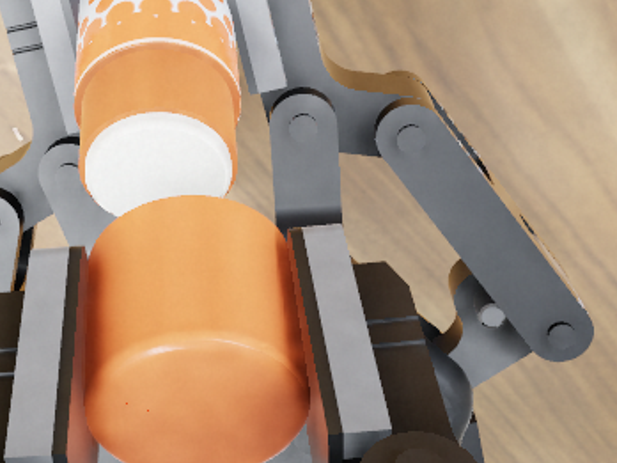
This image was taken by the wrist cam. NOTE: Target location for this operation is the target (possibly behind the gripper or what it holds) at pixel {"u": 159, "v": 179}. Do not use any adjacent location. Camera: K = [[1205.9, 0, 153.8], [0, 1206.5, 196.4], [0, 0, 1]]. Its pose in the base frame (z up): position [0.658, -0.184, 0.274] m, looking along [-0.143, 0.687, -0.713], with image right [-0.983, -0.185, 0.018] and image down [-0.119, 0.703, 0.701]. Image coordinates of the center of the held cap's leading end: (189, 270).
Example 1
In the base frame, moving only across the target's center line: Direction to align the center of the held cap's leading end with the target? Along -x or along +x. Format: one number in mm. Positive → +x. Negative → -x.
1.9

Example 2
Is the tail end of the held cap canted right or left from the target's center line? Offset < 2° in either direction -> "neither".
neither

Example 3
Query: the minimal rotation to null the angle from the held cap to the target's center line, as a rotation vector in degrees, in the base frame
[-3, -1, 0]

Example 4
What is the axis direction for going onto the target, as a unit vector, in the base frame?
[0.00, 0.00, -1.00]

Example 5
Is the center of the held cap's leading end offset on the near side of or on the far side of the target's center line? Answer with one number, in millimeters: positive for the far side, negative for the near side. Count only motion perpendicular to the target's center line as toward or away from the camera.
-7.9

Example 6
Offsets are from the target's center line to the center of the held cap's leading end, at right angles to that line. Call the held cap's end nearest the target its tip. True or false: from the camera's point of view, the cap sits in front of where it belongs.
True

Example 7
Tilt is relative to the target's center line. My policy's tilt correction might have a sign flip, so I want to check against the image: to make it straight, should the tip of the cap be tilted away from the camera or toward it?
The tip should be tilted toward the camera.

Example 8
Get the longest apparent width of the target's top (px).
146 px

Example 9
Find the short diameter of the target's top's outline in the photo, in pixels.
105 px

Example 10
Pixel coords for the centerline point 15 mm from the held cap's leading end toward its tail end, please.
(194, 355)

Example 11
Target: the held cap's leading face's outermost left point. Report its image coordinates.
(87, 274)

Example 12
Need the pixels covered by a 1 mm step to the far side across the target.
4.7

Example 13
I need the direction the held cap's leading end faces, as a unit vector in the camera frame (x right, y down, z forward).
[-0.02, -0.66, 0.75]

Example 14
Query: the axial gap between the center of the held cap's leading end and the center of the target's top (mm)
26.1 mm

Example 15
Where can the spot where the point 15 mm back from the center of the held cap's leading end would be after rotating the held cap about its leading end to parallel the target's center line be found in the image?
(194, 359)

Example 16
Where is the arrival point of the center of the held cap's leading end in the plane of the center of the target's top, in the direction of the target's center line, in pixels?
(182, 140)
